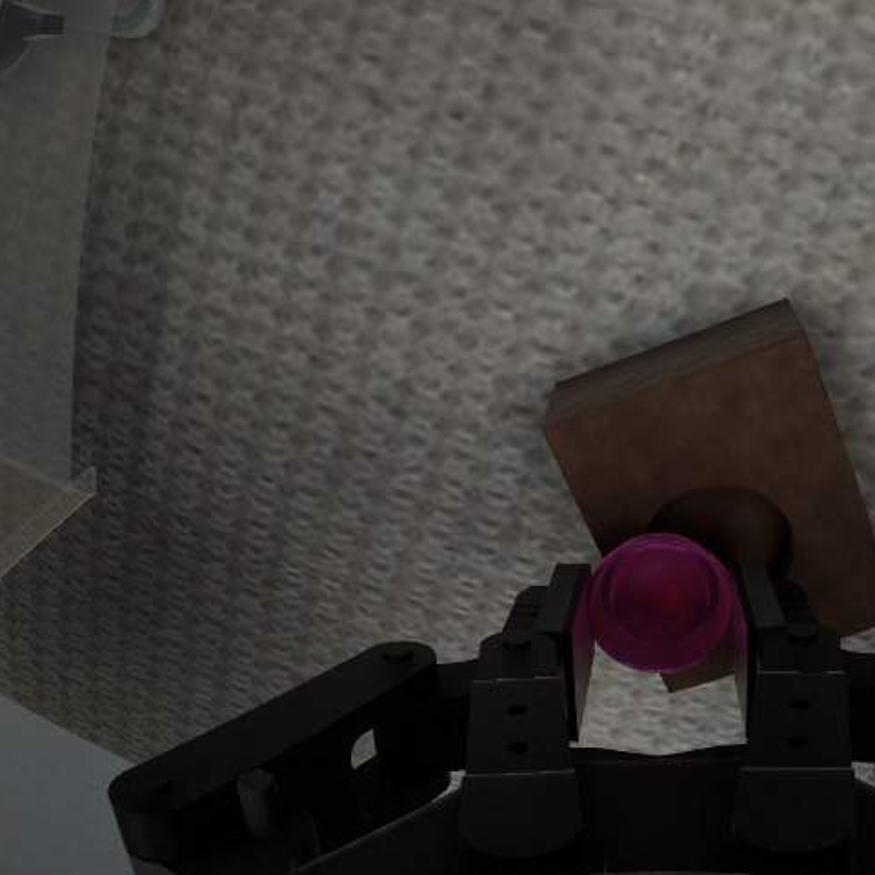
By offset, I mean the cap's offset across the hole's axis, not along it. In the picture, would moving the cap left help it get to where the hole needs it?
No

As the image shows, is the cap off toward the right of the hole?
No

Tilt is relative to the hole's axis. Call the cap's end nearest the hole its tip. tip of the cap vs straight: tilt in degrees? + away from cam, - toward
+9.1°

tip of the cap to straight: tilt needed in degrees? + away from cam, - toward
-9.1°

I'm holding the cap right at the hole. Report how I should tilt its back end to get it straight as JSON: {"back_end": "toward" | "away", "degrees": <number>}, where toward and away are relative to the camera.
{"back_end": "away", "degrees": 9.1}

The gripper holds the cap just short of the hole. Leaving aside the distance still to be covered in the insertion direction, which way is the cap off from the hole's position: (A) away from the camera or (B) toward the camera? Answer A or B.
A
